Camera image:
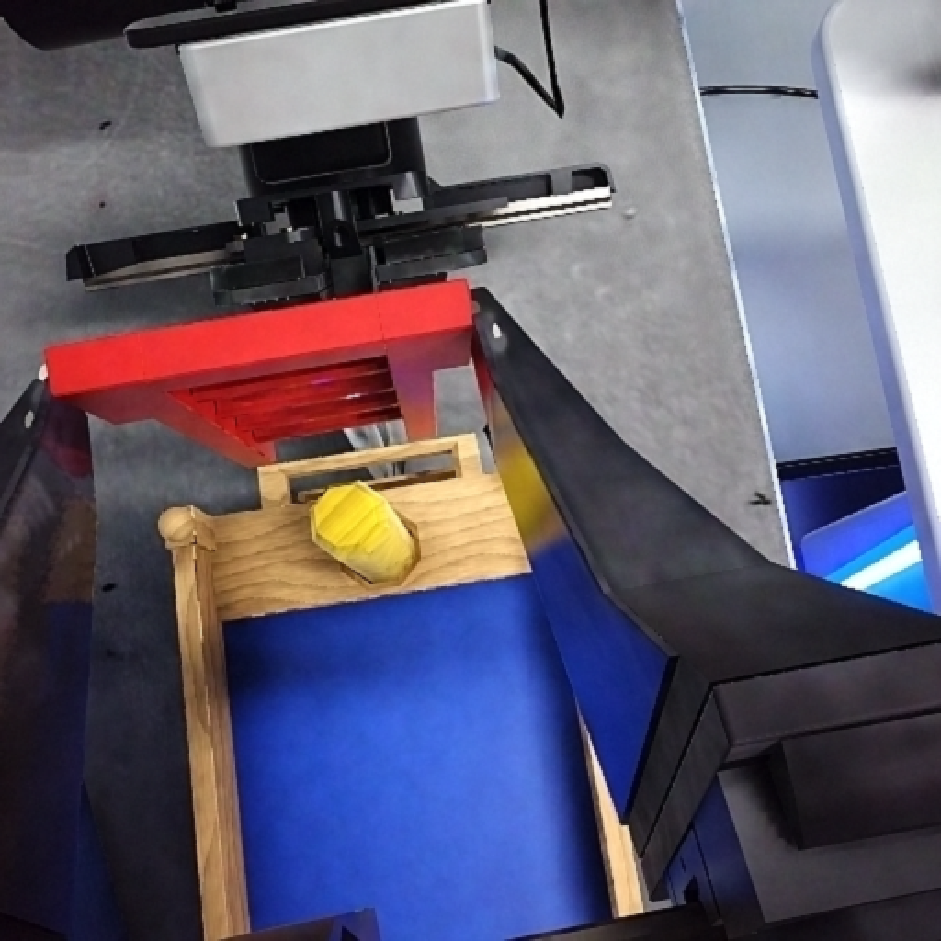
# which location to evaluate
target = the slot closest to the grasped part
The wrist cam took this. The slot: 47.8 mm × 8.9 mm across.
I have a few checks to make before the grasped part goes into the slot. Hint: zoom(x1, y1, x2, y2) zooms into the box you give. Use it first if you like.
zoom(150, 160, 590, 600)
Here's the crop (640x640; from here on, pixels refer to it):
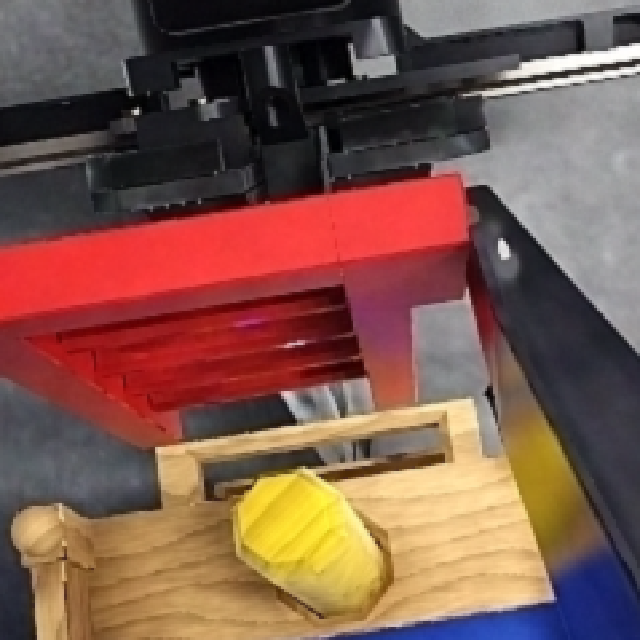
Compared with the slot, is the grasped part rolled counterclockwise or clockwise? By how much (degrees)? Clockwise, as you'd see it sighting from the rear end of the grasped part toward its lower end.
Counterclockwise, 1°
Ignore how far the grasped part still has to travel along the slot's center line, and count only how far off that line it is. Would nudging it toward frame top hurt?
Yes
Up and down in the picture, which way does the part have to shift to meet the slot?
Down
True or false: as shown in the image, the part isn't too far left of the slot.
False
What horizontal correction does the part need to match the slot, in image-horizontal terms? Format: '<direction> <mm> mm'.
right 2.3 mm
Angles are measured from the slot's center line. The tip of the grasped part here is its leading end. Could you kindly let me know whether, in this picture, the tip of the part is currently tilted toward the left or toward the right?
The tip is tilted toward the left.
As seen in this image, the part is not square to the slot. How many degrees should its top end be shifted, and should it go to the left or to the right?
4 degrees, to the left
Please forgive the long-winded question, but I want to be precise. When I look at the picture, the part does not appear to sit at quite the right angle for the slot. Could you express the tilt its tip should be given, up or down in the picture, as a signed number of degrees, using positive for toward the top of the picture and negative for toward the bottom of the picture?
-6°
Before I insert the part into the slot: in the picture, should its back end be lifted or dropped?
Lifted
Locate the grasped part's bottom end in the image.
[279, 409]
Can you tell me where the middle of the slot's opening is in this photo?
[318, 457]
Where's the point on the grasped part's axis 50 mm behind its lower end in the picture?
[238, 355]
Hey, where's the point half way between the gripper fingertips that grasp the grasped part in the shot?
[182, 289]
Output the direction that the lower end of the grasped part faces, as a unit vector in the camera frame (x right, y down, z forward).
[-0.03, 0.11, 0.99]
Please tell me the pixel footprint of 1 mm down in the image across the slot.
5.1
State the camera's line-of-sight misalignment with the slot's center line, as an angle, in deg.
15°
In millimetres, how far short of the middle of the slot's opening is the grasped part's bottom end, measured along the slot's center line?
Can't tell exactly when looking along the axis: roughly 17 to 43 mm. A look from the side would help.
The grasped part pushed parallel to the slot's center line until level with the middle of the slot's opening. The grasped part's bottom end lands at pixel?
[306, 447]
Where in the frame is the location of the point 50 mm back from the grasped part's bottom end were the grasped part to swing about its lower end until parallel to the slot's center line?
[214, 316]
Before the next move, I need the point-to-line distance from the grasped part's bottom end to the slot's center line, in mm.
3.0 mm
